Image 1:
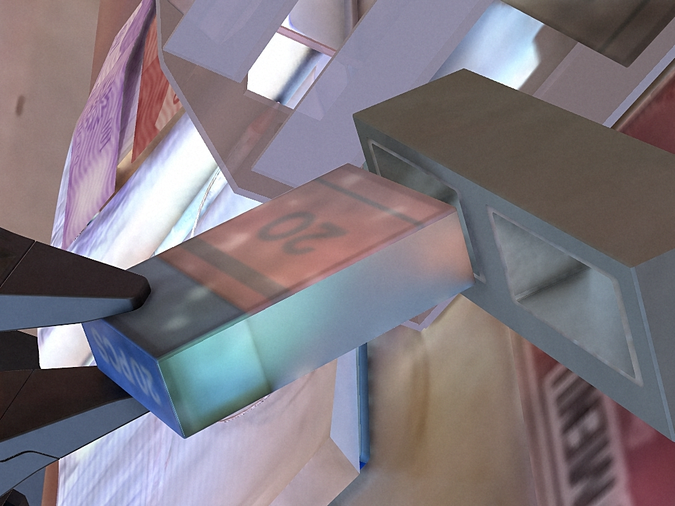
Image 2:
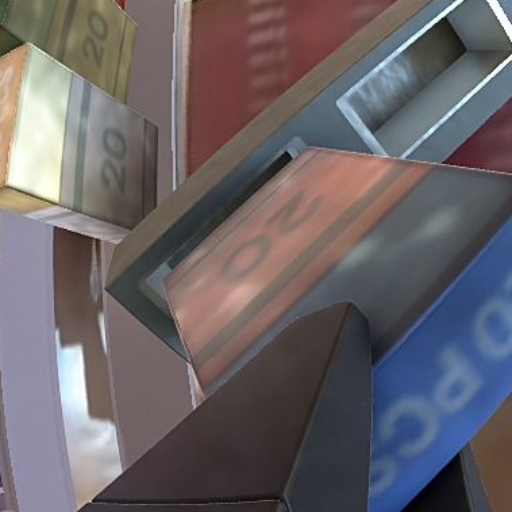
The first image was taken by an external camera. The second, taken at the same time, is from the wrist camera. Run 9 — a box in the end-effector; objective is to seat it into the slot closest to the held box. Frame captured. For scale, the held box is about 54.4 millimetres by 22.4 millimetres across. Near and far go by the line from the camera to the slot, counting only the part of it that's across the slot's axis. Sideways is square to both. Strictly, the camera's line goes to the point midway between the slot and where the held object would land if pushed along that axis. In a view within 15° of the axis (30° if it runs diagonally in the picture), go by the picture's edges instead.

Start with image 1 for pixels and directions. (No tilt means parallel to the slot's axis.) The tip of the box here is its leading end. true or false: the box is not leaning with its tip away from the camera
false
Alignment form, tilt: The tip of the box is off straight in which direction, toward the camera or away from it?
The tip is off straight by 8° away from the camera.
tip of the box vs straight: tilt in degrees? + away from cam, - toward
+8°
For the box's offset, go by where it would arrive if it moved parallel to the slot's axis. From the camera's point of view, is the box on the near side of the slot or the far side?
The near side.
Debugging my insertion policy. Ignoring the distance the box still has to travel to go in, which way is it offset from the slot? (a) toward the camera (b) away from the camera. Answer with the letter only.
a
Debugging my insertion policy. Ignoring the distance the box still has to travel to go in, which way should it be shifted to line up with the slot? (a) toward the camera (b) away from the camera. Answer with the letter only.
b
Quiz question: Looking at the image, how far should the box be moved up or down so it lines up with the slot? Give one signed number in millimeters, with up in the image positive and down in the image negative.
+2 mm
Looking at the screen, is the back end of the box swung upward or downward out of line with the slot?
downward
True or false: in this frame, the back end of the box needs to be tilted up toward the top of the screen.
True
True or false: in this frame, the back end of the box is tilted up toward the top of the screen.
False
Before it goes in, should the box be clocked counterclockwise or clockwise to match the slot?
counterclockwise
